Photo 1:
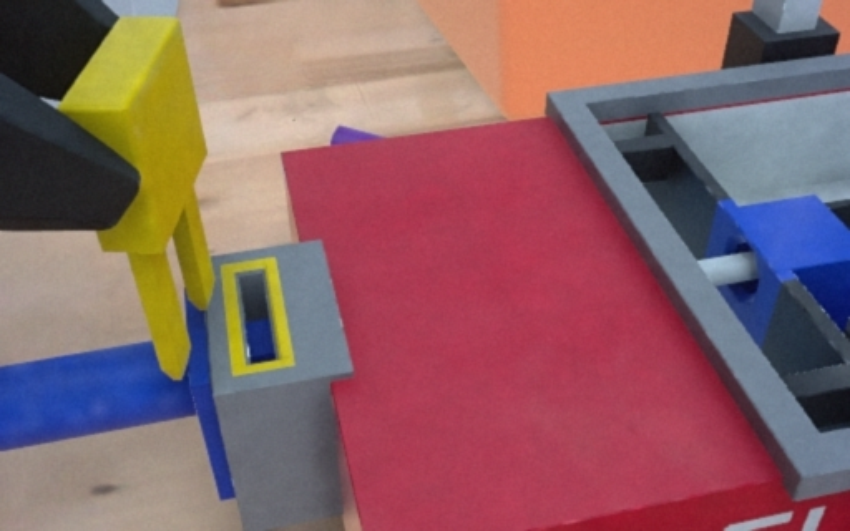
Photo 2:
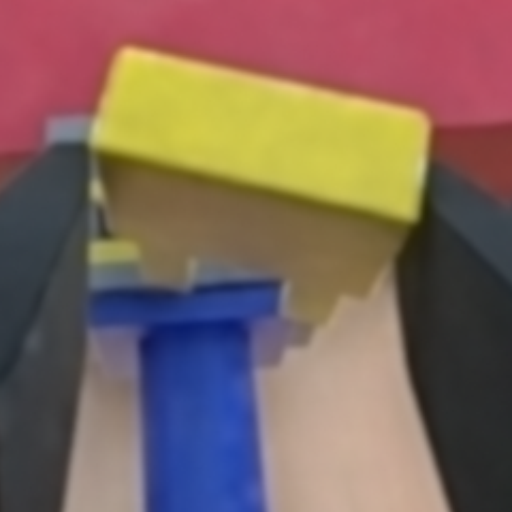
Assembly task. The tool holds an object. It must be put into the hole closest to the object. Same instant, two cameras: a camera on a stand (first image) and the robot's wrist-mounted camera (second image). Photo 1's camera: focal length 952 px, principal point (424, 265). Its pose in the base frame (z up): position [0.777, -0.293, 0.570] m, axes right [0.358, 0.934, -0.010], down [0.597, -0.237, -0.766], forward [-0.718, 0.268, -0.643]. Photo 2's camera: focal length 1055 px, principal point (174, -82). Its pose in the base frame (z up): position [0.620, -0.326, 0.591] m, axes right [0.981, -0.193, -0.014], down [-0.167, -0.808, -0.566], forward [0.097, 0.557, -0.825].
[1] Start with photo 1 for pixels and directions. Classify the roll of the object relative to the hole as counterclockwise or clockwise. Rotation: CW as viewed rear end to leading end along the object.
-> Clockwise
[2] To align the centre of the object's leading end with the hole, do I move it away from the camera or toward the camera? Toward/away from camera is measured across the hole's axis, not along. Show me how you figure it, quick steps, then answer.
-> Photo 1: leading end at (193, 336), hole at (255, 312)
Photo 2: leading end at (236, 296), hole at (187, 215)
Let g be the gap along the axis, d the offset away from photo 1's camera, and s the offset to the right in photo 1
s ≈ -12.9 mm
In photo 1 it looks -2.6 mm out along the axis: 0.74 g + 0.67 d + 0.03 s = -2.6
In photo 2 it looks 6.6 mm across the axis (right is positive): -0.99 d - 0.11 s = 6.6
Solving: g = 1.7 mm, d = -5.2 mm
Answer: Away
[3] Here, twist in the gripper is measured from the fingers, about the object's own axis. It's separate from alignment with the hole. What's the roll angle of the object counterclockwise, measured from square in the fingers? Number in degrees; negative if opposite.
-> -13
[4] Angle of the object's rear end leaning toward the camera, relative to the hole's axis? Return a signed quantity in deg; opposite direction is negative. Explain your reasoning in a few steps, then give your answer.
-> If it were straight, the object would be seen about 47° from end-on
It's seen about 47° from end-on
Its rear end leans 47 - 47 = 0°
Answer: 0
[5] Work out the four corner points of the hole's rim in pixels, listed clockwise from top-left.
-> (233, 271), (264, 266), (279, 358), (245, 363)
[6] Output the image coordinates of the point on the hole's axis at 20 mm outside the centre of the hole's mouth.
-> (242, 235)
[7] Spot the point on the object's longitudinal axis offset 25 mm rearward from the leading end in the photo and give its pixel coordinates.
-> (167, 237)
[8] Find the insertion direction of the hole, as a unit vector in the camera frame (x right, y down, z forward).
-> [0.01, 0.77, 0.64]
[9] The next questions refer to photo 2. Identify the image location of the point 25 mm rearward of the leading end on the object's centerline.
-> (243, 244)
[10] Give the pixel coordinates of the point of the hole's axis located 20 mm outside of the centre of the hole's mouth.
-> (186, 164)
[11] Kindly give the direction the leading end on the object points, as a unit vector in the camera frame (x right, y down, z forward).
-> [0.01, 0.55, 0.83]
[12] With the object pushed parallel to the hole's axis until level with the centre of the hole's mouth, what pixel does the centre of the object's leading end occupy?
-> (235, 300)
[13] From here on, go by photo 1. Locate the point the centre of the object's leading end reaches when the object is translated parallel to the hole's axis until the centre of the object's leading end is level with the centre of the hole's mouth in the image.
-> (194, 342)
